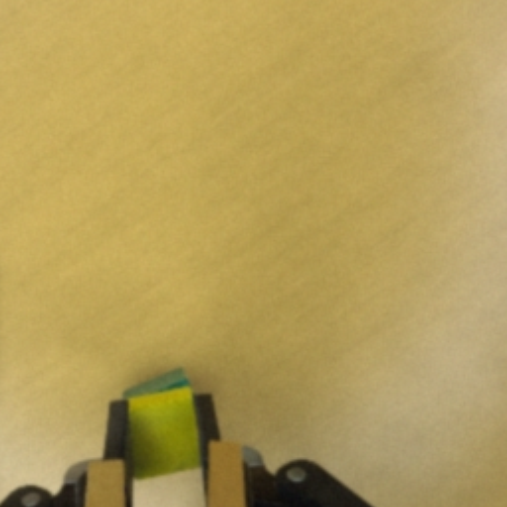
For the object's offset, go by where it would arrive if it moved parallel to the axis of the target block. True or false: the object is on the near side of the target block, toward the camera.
True
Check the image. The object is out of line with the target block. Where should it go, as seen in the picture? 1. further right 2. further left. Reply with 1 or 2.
1
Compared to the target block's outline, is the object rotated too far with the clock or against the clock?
with
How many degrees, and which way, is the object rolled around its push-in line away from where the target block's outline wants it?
11° clockwise.
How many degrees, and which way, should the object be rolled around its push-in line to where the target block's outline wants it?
11° counterclockwise.
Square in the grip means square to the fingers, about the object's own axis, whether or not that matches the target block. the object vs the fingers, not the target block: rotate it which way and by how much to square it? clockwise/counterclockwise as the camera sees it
clockwise, 6°
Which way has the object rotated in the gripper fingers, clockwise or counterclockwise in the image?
Counterclockwise
